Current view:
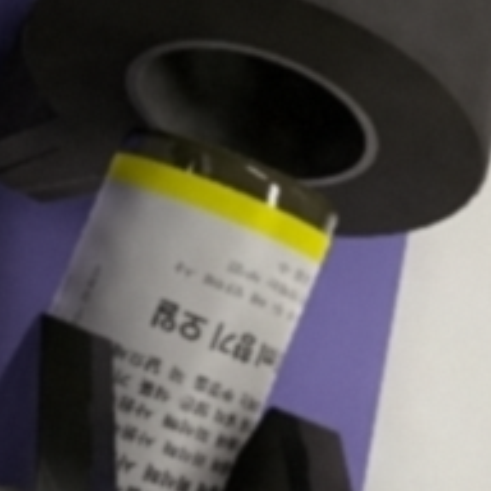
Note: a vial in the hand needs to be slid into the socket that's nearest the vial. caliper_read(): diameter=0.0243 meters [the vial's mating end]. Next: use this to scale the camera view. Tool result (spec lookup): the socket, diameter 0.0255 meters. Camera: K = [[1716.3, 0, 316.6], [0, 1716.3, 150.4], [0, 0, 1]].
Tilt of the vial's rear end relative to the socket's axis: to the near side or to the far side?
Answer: far side

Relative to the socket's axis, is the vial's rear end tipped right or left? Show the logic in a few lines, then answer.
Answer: Leading end at [236, 166]
30 mm back along its center line: [126, 438]
If it were straight, that would be at [145, 430]
The difference has a component of 15.9 px left
At about 10.14 px/mm, that's 15.9 / 10.14 = 1.6 mm
Its rear end leans asin(1.6 / 30) = 3° that way, so its leading end points right
Answer: left

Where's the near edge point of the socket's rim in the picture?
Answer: [270, 59]

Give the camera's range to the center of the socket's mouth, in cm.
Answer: 18.2 cm

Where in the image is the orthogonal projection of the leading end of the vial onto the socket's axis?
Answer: [233, 166]

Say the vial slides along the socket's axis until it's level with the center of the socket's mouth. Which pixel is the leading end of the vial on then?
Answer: [253, 117]
